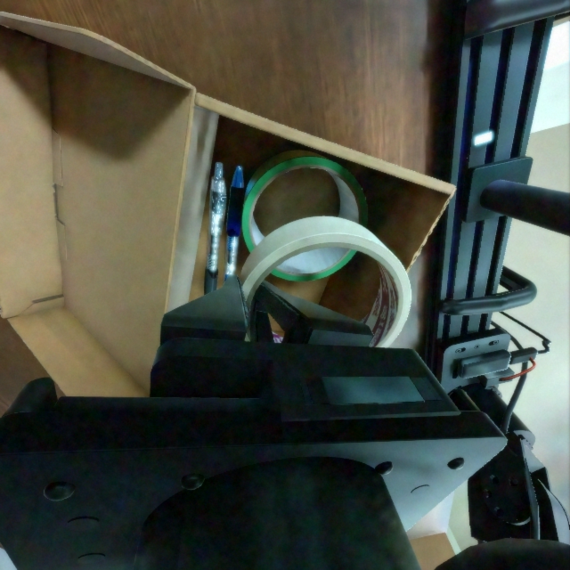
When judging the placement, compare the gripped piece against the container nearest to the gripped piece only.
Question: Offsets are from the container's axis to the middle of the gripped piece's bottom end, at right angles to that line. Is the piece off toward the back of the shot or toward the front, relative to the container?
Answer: Toward the front

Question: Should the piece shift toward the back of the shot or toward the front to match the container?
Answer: Toward the back

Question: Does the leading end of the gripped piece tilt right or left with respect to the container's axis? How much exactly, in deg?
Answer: Right, 0.8 degrees

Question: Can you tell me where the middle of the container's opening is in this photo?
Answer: (280, 309)

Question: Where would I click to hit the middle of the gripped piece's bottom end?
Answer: (315, 291)

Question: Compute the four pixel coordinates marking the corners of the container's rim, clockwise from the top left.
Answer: (193, 104), (448, 193), (324, 413), (155, 394)

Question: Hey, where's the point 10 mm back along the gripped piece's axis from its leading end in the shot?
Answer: (319, 301)

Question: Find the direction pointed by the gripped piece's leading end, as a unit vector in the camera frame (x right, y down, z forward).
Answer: [-0.09, -0.51, 0.86]

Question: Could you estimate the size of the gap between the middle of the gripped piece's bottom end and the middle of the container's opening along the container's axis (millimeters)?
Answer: 5 mm

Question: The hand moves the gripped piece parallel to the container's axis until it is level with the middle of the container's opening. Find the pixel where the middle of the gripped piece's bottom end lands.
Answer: (314, 287)
